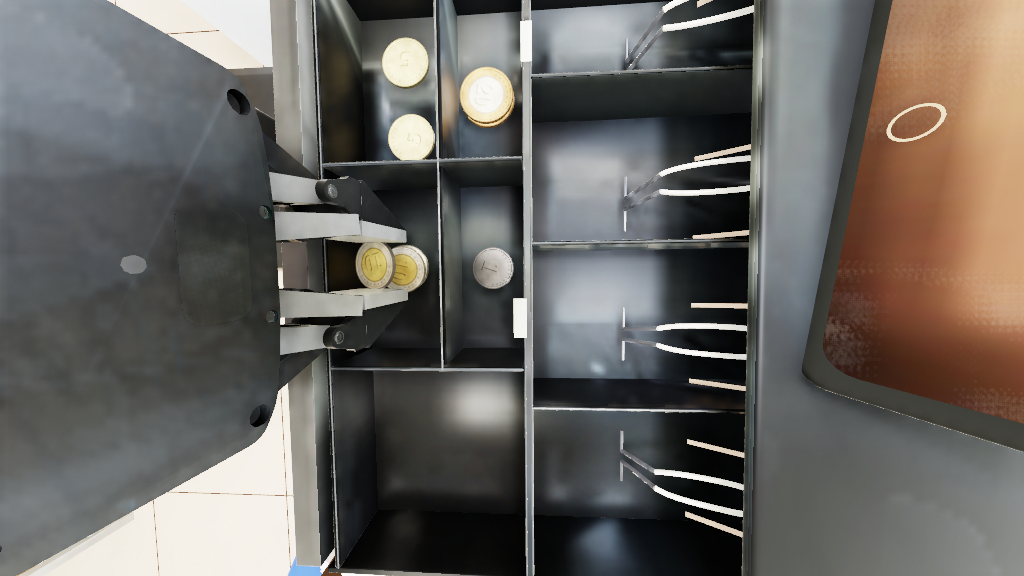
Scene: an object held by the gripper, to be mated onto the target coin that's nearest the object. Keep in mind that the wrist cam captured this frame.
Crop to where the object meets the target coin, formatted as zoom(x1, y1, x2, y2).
zoom(330, 200, 470, 340)
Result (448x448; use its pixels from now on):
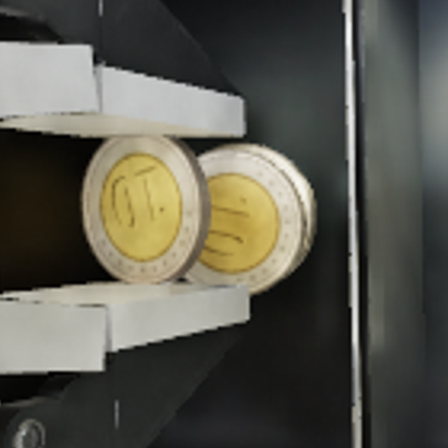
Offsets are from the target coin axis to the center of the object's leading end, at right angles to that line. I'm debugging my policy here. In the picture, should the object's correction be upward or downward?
Downward
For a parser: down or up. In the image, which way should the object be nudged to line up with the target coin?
down
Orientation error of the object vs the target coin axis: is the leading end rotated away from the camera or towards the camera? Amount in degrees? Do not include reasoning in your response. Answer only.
18.7° towards
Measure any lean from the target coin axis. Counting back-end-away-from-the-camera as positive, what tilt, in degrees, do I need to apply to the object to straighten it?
-18.7 degrees
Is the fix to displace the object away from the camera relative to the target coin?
No
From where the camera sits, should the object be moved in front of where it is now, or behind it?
in front
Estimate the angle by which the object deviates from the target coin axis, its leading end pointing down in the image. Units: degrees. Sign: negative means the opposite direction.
-1.9
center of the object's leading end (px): [149, 207]
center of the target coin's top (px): [230, 223]
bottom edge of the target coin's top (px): [228, 298]
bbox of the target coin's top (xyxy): [158, 149, 303, 297]
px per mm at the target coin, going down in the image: 5.6
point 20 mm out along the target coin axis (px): [177, 222]
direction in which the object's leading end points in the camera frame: [0.38, -0.07, 0.92]
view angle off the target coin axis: 23.5°
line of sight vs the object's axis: 46.4°
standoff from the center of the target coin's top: 11.8 mm
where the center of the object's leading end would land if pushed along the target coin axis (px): [182, 209]
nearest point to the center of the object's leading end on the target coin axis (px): [200, 222]
